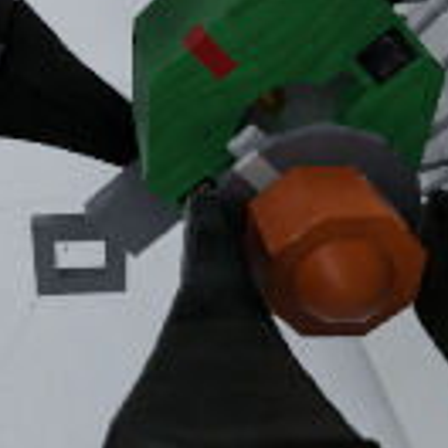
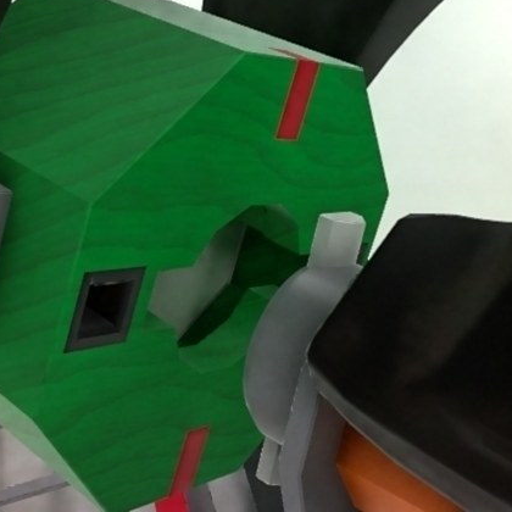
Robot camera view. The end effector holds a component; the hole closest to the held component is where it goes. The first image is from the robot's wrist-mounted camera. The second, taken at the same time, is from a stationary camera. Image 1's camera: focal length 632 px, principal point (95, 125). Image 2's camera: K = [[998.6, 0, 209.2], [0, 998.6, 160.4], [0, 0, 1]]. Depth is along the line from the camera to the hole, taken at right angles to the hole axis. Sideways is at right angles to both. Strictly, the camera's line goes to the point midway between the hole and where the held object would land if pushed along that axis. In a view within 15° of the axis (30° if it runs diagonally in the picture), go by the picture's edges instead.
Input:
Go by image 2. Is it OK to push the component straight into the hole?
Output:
No. Swing the component's back end 4° toward the bottom of the picture, pivoting on its leading end. Shift the component 2.4 mm toward the top of the picture and 4.9 mm to the far side. Then push it straight in.
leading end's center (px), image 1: (291, 181)
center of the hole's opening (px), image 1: (290, 132)
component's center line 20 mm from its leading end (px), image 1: (321, 237)
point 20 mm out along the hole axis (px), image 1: (321, 181)
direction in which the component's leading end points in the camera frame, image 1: [0.00, -0.44, 0.90]
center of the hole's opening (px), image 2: (240, 288)
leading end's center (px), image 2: (295, 341)
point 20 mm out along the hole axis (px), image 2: (356, 355)
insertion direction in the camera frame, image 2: [-0.72, -0.34, 0.60]
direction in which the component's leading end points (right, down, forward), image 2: [-0.75, -0.27, 0.60]
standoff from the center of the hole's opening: 14.0 mm
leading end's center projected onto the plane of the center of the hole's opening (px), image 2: (214, 294)
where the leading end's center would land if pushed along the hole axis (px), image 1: (272, 147)
